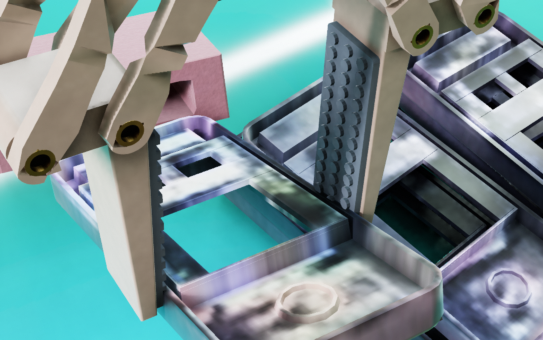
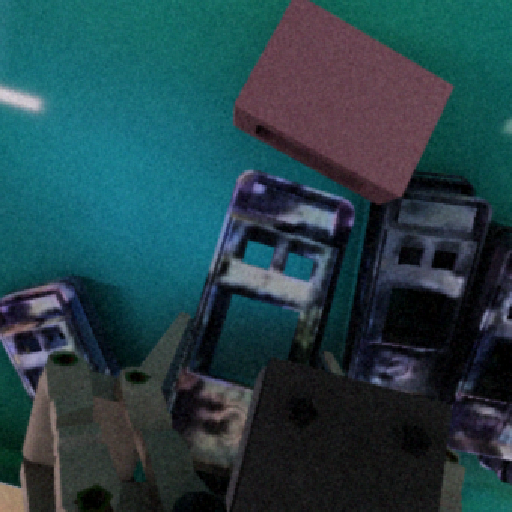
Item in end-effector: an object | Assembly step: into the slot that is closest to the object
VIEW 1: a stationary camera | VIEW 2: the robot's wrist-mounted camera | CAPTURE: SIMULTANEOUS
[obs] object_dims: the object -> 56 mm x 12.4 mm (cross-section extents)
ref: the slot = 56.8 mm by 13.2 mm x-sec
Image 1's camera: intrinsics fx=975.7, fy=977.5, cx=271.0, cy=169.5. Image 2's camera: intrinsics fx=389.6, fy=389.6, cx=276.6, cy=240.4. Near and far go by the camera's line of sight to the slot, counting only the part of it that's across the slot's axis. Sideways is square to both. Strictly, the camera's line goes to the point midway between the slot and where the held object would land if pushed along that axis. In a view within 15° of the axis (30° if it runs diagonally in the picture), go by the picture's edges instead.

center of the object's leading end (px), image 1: (126, 153)
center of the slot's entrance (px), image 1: (112, 115)
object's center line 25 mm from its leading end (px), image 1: (159, 180)
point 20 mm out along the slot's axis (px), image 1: (126, 139)
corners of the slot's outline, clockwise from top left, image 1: (22, 117), (192, 78), (197, 113), (31, 153)
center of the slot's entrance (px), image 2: (312, 160)
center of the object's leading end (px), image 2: (298, 187)
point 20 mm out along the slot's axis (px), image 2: (292, 199)
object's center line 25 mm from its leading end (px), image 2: (283, 238)
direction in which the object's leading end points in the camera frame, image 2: [0.27, -0.95, 0.12]
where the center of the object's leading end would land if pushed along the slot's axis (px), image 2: (309, 165)
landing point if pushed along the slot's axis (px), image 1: (119, 139)
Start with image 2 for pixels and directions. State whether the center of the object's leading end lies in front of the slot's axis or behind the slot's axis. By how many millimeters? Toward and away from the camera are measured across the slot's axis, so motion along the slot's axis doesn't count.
9 mm behind
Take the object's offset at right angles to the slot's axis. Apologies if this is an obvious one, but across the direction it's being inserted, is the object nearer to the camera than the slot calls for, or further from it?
further
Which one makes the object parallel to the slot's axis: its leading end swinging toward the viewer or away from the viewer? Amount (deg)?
1 degree toward
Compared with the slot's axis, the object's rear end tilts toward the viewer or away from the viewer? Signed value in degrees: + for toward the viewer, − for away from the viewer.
1
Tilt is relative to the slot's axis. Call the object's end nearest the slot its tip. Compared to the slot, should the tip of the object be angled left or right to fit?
Right.
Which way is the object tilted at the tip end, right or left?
Left
